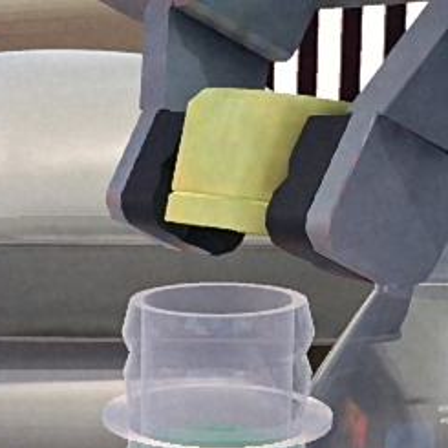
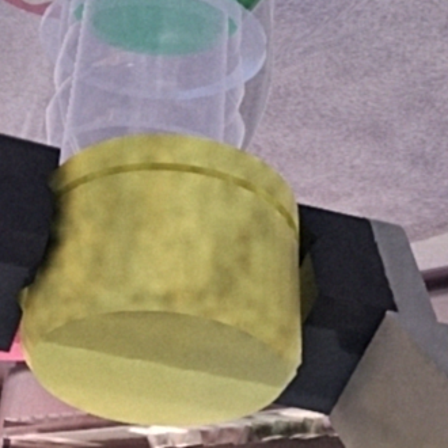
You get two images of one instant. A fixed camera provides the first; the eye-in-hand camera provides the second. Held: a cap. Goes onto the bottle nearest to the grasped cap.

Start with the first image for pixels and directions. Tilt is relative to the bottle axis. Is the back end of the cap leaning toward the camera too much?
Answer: No

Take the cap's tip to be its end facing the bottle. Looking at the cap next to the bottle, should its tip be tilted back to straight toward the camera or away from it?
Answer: Its tip should be tilted back away from the camera.

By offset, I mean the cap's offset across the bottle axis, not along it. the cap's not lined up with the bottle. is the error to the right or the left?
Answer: to the right

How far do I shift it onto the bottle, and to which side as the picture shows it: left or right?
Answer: 7.6 mm to the left

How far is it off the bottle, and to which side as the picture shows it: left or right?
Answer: 7.6 mm to the right

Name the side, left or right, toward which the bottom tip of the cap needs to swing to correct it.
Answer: right

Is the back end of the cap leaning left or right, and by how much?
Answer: Right, 9°

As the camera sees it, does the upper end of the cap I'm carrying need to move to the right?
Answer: No
